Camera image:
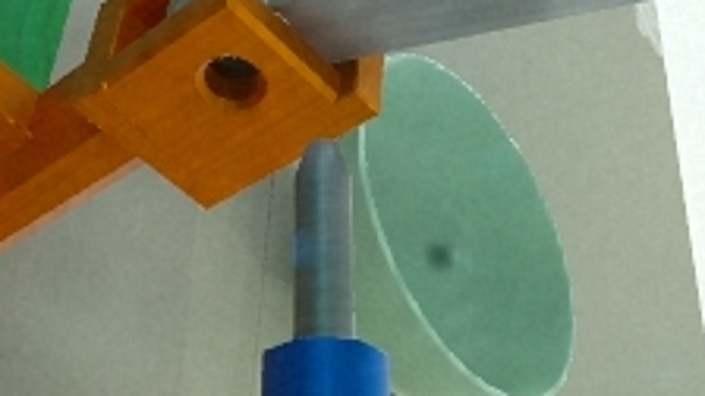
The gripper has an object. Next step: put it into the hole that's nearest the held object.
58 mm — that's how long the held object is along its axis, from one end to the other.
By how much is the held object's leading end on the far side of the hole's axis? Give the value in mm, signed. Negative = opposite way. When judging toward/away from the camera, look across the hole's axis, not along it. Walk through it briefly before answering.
Leading end at [322, 146], hole at [231, 82]
Gap along the axis ≈ 10.6 mm
Pushed straight in, it lands at [330, 75]
Its miss has a component of 21.2 px nearer to the camera
Scale that way ≈ 6.6 px/mm
Offset = 21.2 / 6.6 = 3.2 mm
Final answer: -3.2
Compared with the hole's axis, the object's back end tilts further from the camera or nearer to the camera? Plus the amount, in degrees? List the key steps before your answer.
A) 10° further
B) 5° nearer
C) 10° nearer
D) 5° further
If it were straight, the object would be seen about 47° from end-on
It's seen about 57° from end-on
Its back end leans 57 - 47 = 10° further from the camera, so its leading end points nearer to the camera
Final answer: A
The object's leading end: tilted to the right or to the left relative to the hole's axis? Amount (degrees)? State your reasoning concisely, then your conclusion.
Leading end at [322, 146]
20 mm back along its center line: [323, 319]
If it were straight, that would be at [305, 300]
The difference has a component of 22.5 px to the right
At about 10.27 px/mm, that's 22.5 / 10.27 = 2.2 mm
Its back end leans asin(2.2 / 20) = 6° that way, so its leading end points to the left
Final answer: left, 6°
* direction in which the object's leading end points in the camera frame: [0.02, -0.92, 0.39]
